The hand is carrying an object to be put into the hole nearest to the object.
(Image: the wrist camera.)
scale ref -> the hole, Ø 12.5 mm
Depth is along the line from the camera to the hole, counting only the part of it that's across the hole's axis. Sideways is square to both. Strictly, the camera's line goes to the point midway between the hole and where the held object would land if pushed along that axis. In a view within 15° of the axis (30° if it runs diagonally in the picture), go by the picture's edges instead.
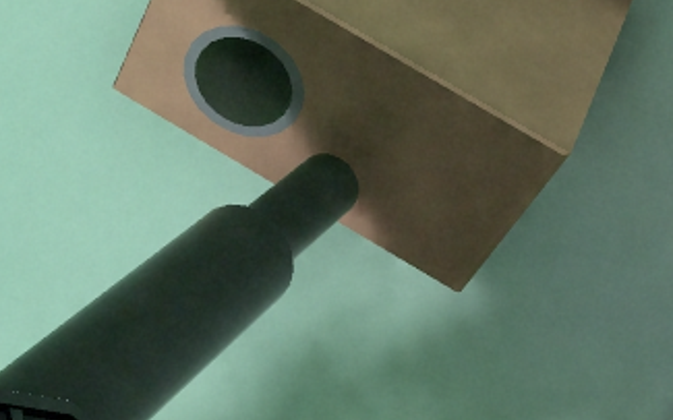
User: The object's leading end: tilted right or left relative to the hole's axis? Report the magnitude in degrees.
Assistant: 10.7° right
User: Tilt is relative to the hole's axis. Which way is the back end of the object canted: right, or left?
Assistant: It's canted left.
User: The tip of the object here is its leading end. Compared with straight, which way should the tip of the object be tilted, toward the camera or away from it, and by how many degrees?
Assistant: Toward the camera, 10.4°
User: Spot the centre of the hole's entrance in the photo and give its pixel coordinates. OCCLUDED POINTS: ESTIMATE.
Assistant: [242, 82]
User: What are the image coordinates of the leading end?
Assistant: [330, 182]
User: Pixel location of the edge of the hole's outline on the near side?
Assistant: [264, 46]
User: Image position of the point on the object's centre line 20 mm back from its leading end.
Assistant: [255, 245]
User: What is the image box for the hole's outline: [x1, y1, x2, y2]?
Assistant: [195, 37, 291, 126]
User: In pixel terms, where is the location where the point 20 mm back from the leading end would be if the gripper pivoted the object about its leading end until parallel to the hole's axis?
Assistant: [269, 287]
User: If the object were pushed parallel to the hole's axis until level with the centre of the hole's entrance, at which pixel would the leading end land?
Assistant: [349, 149]
